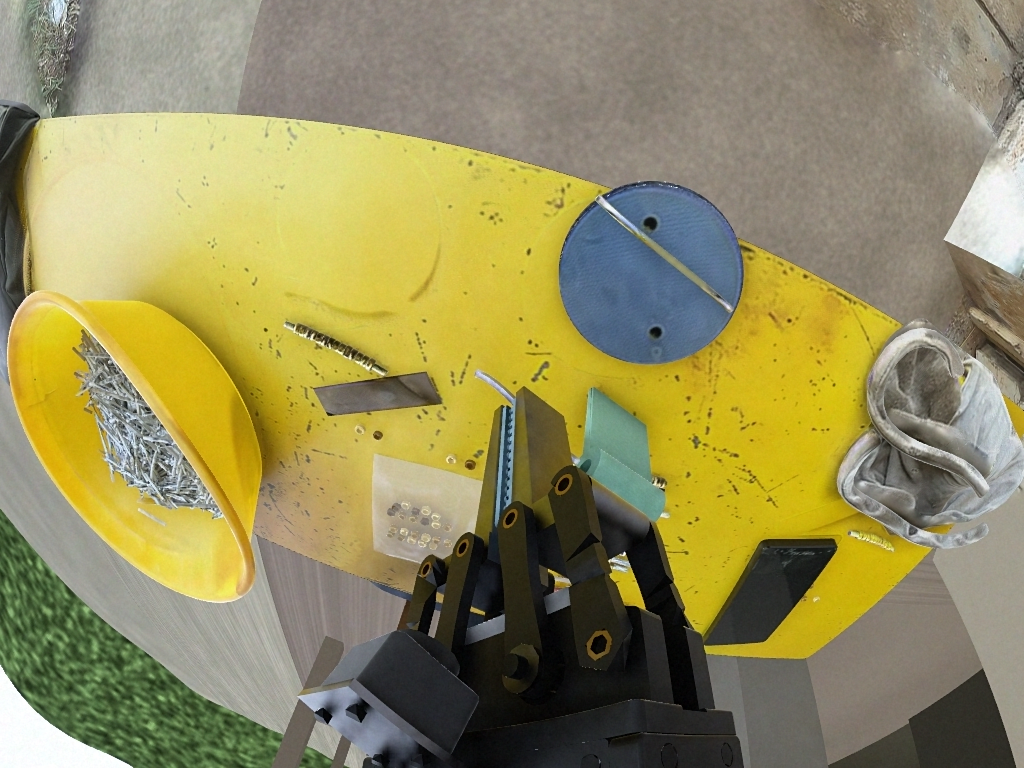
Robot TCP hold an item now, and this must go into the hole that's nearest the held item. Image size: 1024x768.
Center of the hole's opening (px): (584, 467)
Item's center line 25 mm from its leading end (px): (536, 423)
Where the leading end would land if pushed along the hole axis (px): (583, 466)
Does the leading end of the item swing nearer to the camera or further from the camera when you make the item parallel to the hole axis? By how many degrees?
6° further
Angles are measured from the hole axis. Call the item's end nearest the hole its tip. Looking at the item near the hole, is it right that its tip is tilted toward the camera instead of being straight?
Yes
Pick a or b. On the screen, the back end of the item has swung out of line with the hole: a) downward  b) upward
b
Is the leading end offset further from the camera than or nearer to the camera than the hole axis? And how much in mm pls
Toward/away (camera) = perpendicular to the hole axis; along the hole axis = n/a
1.5 mm further
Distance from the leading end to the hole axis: 1.5 mm
